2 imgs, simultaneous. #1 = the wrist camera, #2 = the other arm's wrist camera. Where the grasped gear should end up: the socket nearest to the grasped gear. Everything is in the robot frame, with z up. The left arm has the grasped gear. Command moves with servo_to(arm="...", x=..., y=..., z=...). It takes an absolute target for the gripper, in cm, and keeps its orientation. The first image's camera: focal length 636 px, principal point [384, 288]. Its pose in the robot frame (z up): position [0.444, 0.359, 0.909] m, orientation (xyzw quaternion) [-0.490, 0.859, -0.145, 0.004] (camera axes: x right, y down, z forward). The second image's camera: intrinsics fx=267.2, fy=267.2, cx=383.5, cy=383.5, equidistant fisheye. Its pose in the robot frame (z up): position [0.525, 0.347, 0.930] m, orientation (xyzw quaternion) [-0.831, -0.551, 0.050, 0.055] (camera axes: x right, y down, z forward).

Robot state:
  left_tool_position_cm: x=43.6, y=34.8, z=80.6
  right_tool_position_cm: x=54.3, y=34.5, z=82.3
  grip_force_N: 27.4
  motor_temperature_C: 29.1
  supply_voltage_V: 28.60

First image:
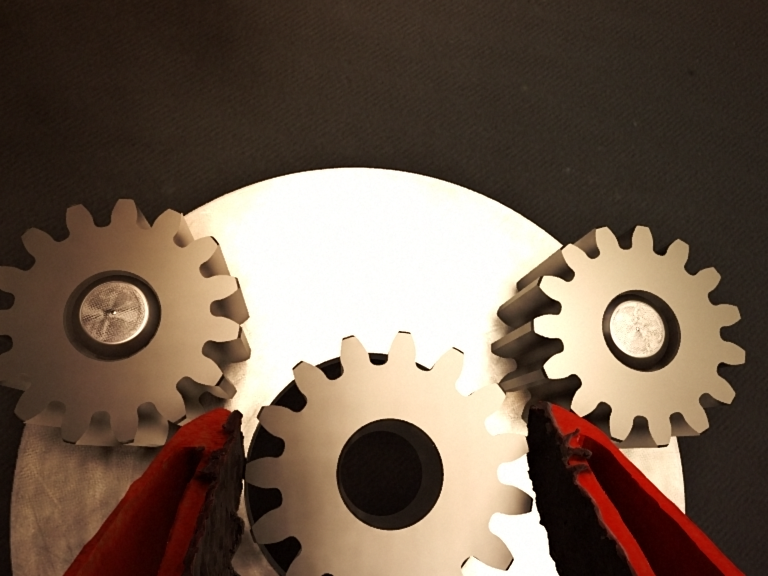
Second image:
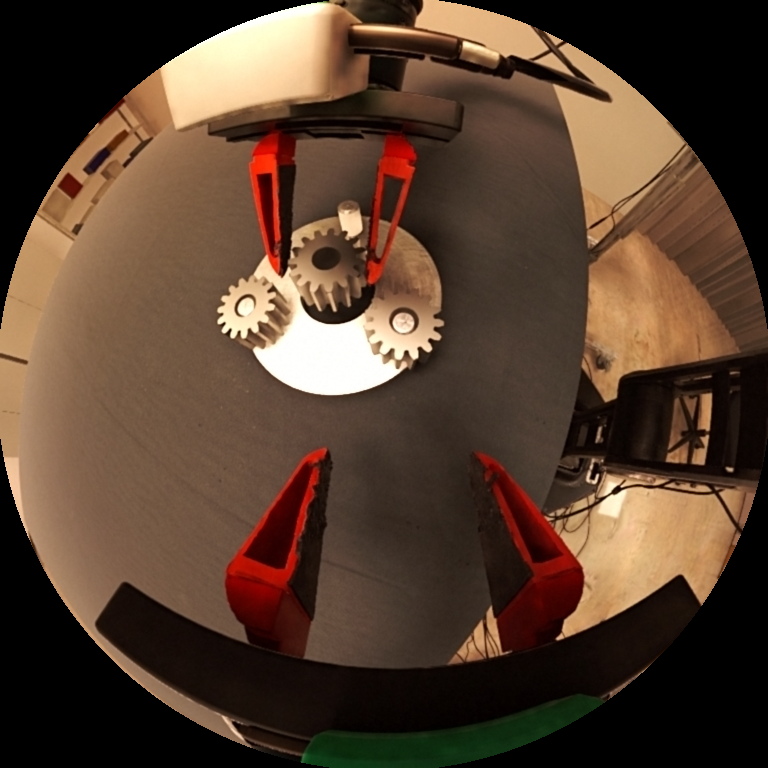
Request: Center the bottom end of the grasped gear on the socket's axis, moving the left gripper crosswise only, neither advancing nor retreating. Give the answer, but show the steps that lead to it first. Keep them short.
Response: Now at x=43.6, y=34.8, z=80.6
Move by x=-0.1, y=0.1, z=0.0
x: 43.6 - 0.1 = 43.5
y: 34.8 + 0.1 = 34.9
z: 80.6 + 0.0 = 80.6
Answer: servo_to(arm="left", x=43.5, y=34.9, z=80.6)
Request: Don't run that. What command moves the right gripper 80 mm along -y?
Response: servo_to(arm="right", x=54.3, y=26.5, z=82.3)
